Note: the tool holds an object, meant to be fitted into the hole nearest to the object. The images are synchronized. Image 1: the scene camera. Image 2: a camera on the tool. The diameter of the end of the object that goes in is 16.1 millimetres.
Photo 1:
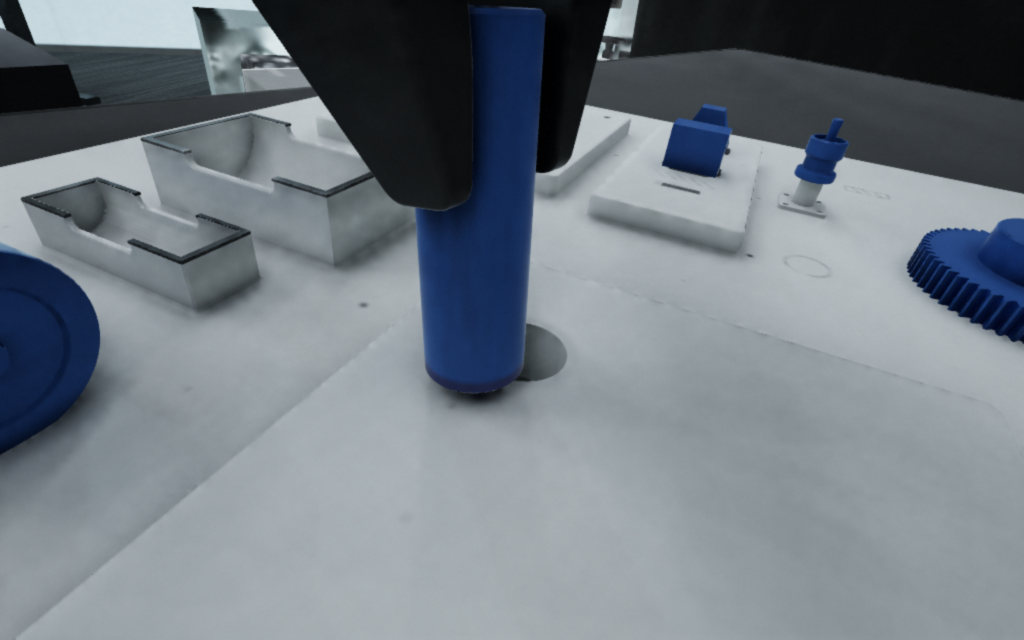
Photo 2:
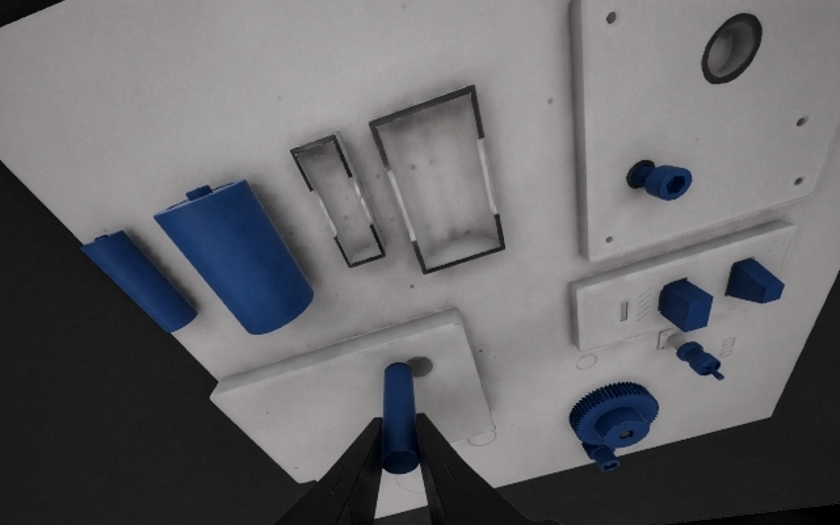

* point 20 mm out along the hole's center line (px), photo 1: [534, 251]
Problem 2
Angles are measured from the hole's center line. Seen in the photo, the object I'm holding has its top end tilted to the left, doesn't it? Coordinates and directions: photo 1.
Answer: Yes
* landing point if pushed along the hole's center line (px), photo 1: [473, 377]
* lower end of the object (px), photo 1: [474, 363]
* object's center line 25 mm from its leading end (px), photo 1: [475, 218]
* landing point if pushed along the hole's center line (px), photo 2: [398, 368]
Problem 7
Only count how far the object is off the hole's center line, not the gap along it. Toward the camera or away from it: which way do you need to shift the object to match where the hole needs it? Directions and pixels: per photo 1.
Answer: Away
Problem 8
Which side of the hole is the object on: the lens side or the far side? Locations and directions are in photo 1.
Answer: the lens side
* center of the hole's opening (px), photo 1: [520, 349]
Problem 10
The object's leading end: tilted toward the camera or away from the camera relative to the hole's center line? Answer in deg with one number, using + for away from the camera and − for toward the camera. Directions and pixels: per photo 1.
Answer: -3
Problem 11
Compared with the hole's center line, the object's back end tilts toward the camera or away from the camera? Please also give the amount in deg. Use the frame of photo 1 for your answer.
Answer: 3° away
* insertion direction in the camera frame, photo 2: [-0.09, -0.47, 0.88]
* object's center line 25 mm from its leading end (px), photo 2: [399, 410]
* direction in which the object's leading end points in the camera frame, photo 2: [-0.09, -0.41, 0.91]
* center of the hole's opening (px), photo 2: [418, 367]
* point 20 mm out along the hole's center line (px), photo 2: [421, 397]
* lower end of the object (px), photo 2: [398, 372]
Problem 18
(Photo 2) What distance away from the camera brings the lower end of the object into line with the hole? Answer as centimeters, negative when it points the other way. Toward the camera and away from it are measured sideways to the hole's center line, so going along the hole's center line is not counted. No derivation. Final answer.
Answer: +0.06
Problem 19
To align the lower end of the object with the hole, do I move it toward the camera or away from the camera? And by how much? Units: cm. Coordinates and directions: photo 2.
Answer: 0.06 cm away
